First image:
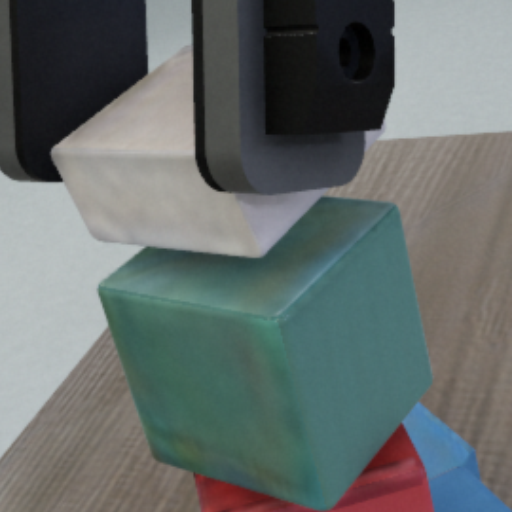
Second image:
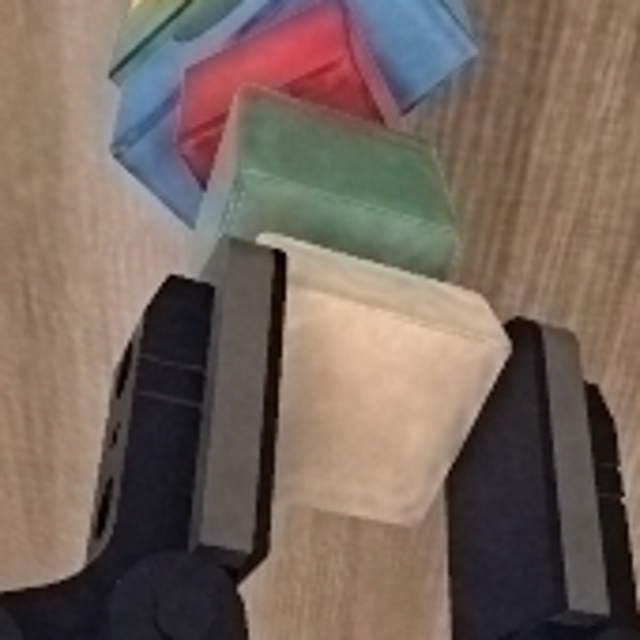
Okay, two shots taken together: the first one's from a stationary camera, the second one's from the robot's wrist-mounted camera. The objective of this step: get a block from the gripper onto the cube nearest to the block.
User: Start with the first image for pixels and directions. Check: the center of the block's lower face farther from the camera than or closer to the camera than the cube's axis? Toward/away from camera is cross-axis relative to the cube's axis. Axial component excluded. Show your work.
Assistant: The first image: leading end at (240, 188), cube at (246, 241)
The second image: leading end at (332, 356), cube at (319, 299)
Let g be the gap along the axis, d the offset away from the first image's camera, and s the offset to the right in the first image
s ≈ 0.9 mm
In the first image it looks 7.0 mm out along the axis: 0.9 g + 0.44 d = 7.0
In the second image it looks 7.4 mm out along the axis: 0.55 g + 0.79 d + 0.27 s = 7.4
Solving: g = 5.1 mm, d = 5.5 mm
Answer: farther
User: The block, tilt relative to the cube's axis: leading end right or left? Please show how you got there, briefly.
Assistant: Leading end at (240, 188)
10 mm back along its center line: (212, 123)
If it were straight, that would be at (222, 118)
The difference has a component of 10.7 px left
At about 7.79 px/mm, that's 10.7 / 7.79 = 1.4 mm
Its tail end leans asin(1.4 / 10) = 8° that way, so its leading end points right
Answer: right
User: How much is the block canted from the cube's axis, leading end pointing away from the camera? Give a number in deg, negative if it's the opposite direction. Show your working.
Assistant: If it were straight, the block would be seen about 67° from end-on
It's seen about 65° from end-on
Its tail end leans 67 - 65 = 2° closer to the camera, so its leading end points farther from the camera
Answer: 2
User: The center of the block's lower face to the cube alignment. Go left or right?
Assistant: left
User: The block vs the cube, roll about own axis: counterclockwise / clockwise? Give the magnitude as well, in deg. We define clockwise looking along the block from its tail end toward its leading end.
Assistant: 3° clockwise
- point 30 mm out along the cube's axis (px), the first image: (190, 21)
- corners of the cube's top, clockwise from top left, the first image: (86, 284), (222, 181), (404, 198), (278, 319)
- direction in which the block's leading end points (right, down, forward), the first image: [0.35, 0.84, 0.41]
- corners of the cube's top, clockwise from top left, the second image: (238, 168), (470, 235), (387, 410), (176, 360)
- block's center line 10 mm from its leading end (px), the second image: (346, 397)
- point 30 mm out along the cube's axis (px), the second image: (333, 449)
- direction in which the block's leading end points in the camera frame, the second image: [-0.19, -0.54, 0.82]
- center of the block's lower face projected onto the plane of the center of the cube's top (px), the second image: (329, 333)
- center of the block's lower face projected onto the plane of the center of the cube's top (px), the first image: (248, 221)
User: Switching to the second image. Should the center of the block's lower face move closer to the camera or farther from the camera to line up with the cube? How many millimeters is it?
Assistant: 5.6 mm closer
